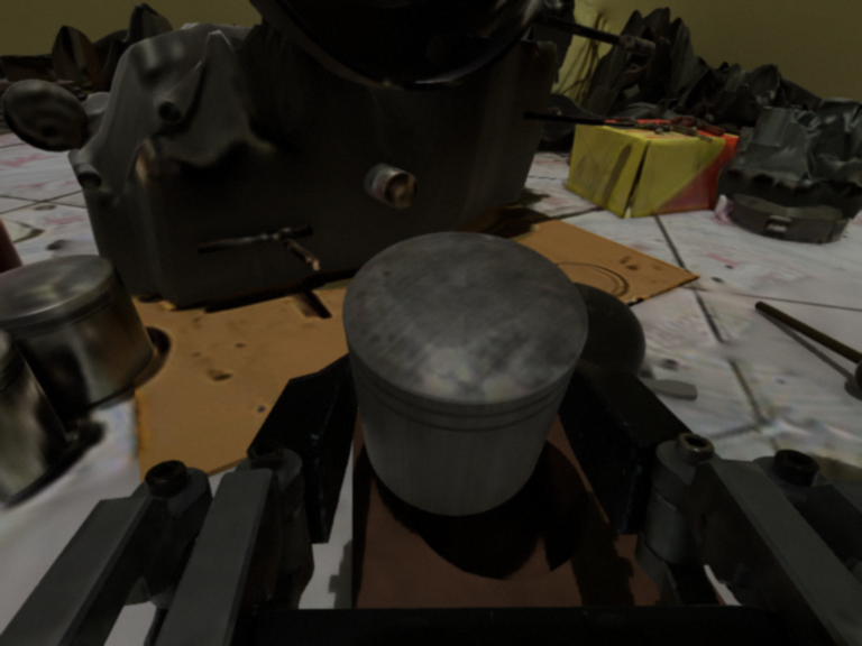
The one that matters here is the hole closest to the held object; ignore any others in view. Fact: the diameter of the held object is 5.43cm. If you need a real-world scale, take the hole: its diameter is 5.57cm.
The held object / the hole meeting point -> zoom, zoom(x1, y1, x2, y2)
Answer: zoom(300, 166, 780, 646)
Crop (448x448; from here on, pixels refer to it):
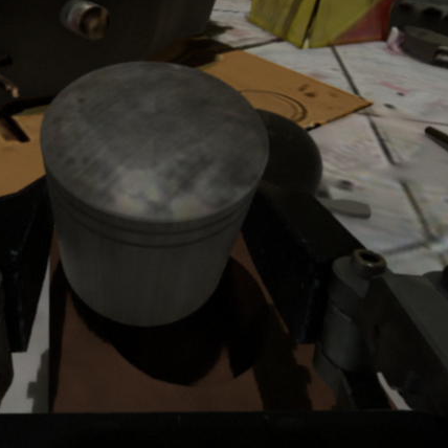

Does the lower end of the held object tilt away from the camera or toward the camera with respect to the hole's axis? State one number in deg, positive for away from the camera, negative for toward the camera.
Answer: 13.9

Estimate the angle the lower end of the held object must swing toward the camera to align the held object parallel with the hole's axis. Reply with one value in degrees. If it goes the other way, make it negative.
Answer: 13.9

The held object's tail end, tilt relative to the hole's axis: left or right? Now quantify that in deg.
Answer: Right, 1.5 degrees

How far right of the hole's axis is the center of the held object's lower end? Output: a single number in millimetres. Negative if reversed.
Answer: -15.1

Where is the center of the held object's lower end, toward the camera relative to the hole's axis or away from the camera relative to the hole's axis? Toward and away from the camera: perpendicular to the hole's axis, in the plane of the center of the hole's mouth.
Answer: Away

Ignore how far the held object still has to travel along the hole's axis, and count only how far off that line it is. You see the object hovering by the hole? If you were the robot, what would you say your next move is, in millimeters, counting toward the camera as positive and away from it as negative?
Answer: +9.6 mm

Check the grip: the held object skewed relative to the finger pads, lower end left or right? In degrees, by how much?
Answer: Left, 0.3 degrees
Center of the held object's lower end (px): (142, 243)
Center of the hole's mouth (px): (181, 298)
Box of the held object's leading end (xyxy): [60, 180, 224, 325]
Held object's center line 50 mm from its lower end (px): (152, 136)
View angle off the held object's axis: 30.8 degrees
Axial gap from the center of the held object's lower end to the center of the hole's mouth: 12.3 mm
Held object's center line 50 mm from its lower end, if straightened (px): (153, 109)
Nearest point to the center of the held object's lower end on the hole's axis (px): (186, 273)
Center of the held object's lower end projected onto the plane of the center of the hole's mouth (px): (140, 268)
